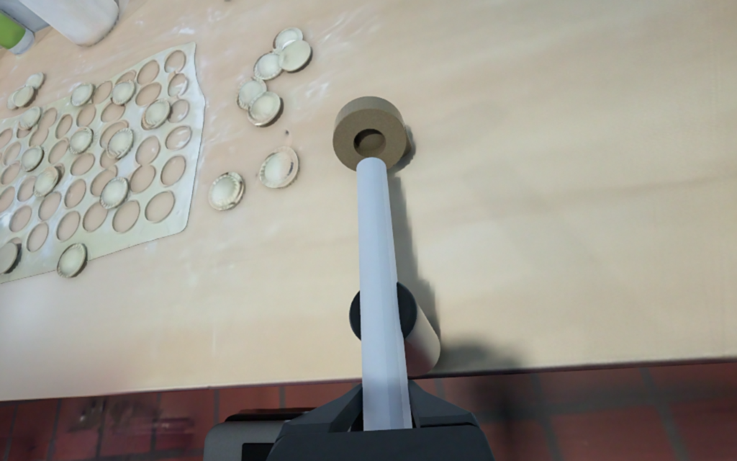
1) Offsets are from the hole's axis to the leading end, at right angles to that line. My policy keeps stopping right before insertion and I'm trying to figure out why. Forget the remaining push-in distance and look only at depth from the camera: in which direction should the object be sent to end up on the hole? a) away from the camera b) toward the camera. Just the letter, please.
b
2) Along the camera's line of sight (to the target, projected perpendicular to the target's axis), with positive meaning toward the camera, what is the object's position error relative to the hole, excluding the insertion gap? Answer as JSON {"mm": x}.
{"mm": -2.8}
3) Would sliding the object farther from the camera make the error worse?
Yes
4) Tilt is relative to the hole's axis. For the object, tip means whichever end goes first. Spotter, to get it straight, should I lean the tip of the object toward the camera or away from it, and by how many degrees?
Away from the camera, 9°
